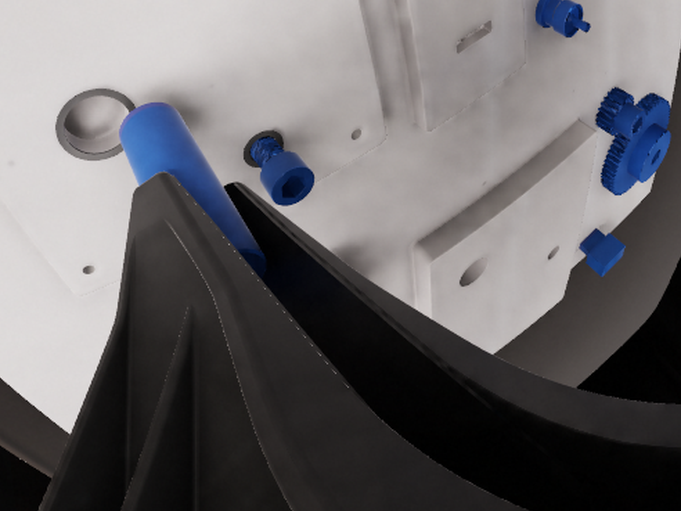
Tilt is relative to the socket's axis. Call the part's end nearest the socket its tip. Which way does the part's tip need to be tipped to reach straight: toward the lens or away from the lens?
Away from the lens, by 4.8°.

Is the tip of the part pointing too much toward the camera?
Yes

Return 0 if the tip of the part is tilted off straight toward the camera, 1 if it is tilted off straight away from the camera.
0

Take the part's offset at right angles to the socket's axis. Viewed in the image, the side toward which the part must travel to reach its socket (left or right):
Left

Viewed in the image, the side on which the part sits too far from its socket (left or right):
Right
